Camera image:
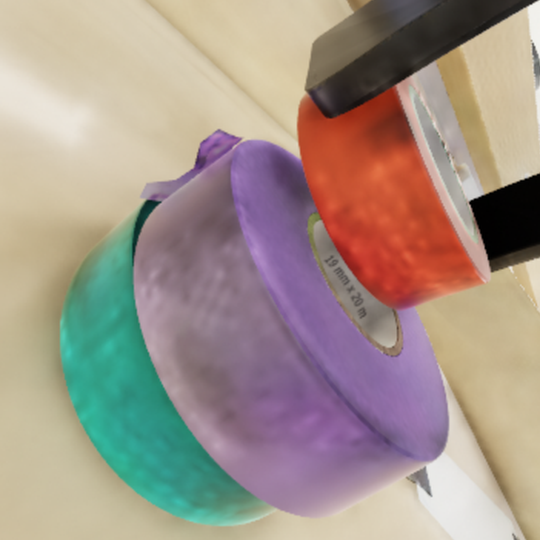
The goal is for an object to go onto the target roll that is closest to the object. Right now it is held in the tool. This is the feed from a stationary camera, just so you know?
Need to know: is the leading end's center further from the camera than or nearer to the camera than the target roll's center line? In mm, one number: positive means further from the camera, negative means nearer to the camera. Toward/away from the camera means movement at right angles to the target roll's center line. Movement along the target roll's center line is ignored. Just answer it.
9

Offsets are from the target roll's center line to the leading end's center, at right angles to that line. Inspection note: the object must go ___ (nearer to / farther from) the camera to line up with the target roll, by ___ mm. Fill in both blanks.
Nearer to, 9 mm

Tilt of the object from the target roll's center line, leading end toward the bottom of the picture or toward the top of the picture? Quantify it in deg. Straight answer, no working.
10.2 degrees up

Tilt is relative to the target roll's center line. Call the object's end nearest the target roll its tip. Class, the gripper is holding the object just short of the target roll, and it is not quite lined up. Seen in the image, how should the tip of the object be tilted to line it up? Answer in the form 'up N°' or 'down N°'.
down 10.2°

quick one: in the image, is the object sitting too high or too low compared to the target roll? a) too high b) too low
a

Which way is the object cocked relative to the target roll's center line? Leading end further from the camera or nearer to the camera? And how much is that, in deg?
8.7 degrees further

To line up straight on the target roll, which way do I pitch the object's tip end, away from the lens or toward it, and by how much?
Toward the lens, 8.7°
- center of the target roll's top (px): (360, 278)
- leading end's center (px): (367, 201)
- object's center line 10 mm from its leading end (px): (406, 184)
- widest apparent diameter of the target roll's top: 369 px
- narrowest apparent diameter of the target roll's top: 119 px
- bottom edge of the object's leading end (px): (412, 305)
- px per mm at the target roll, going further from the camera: 1.4
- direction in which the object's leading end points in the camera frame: [-0.86, 0.35, 0.37]
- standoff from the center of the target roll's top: 9 mm
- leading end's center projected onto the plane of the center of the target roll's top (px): (336, 222)
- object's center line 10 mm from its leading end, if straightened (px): (403, 176)
